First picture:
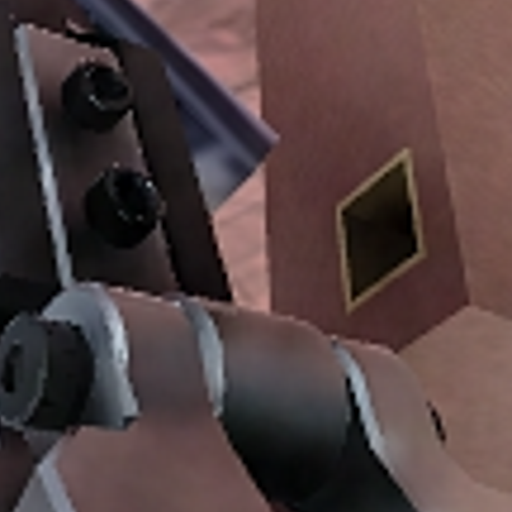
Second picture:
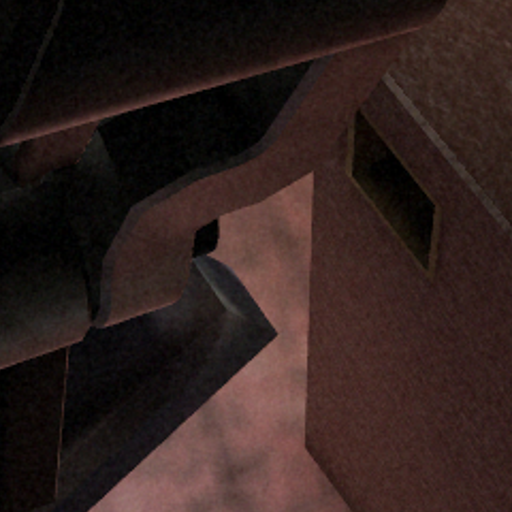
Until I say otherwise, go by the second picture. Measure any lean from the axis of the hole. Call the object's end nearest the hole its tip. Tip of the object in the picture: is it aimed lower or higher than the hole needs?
higher

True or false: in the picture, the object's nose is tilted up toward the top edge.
True

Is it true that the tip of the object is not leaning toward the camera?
No
